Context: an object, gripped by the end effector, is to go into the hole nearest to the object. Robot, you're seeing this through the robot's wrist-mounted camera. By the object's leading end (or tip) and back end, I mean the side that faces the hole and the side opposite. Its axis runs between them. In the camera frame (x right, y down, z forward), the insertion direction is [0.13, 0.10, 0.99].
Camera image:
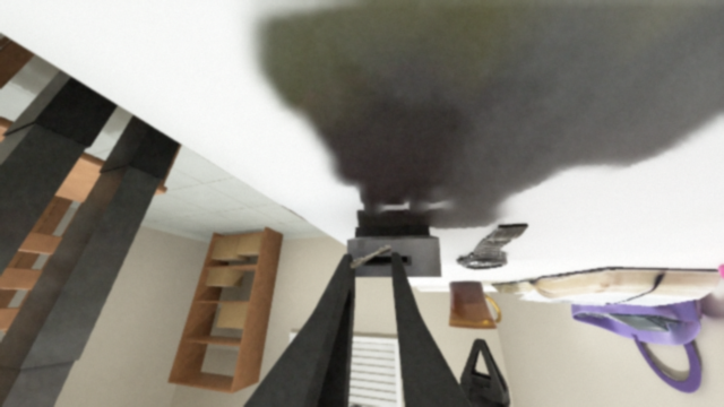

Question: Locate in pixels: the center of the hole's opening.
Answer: [386, 260]
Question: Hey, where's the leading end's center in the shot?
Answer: [372, 255]
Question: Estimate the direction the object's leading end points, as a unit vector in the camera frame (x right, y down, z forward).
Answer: [0.14, 0.21, 0.97]
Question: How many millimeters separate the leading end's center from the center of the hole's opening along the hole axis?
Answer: Can't tell exactly from nearly end-on: probably 0 to 10 mm. A side view would help.
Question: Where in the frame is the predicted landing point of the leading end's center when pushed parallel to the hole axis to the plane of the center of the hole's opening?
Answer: [372, 254]
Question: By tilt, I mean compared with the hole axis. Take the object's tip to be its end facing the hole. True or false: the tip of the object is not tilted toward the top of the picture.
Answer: True
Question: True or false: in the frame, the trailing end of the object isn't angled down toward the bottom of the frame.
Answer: True
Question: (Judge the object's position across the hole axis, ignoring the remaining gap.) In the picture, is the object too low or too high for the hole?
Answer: It's too high in the picture.
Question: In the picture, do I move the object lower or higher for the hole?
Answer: Move it lower in the picture.
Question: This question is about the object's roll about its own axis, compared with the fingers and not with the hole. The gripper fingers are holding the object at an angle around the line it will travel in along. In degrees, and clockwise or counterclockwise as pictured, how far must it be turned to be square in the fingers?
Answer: 23 degrees, clockwise
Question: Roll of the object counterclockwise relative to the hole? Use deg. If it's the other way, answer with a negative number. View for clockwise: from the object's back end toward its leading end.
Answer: 23
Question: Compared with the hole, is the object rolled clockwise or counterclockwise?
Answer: Counterclockwise
